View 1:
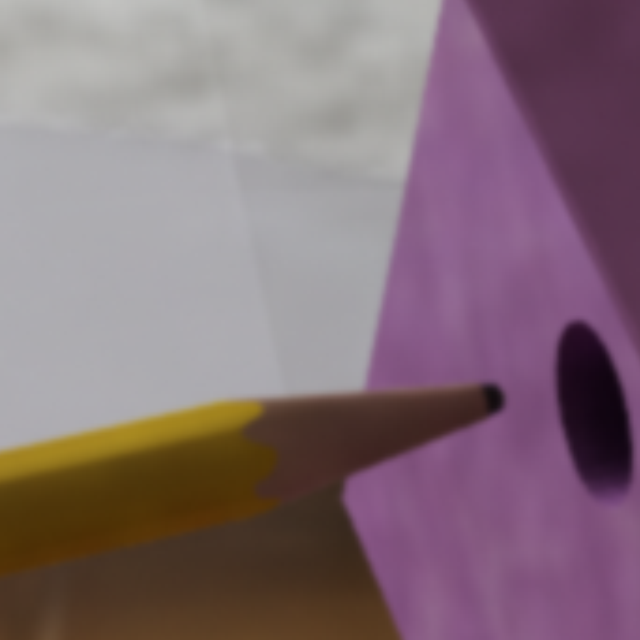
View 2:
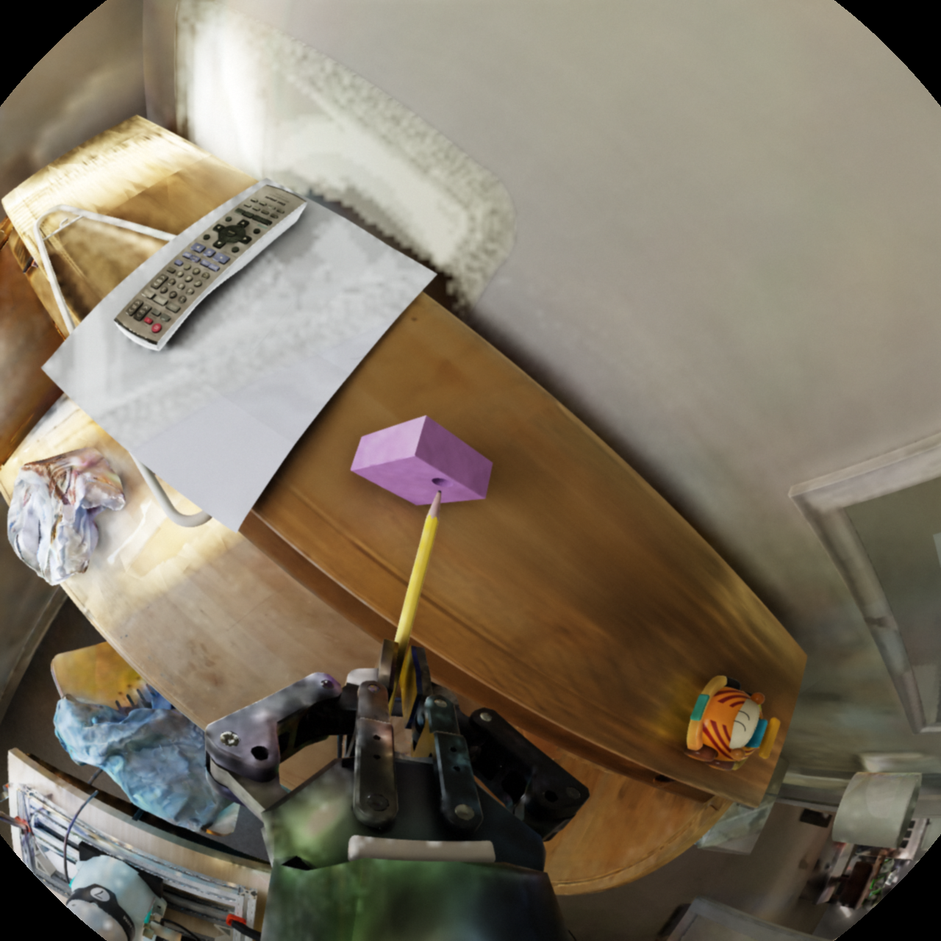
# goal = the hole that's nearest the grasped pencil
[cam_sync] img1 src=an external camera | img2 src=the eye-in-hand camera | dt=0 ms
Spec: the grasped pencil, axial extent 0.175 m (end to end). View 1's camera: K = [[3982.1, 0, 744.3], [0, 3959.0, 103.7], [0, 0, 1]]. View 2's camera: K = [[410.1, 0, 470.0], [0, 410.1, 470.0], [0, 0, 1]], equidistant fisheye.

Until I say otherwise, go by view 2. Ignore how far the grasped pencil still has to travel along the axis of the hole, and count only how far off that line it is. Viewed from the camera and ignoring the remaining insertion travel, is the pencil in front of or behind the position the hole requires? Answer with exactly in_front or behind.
in_front
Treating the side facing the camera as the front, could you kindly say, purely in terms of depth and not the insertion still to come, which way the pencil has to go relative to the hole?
Toward the back
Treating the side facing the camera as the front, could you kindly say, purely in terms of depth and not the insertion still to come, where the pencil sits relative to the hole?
In front of it
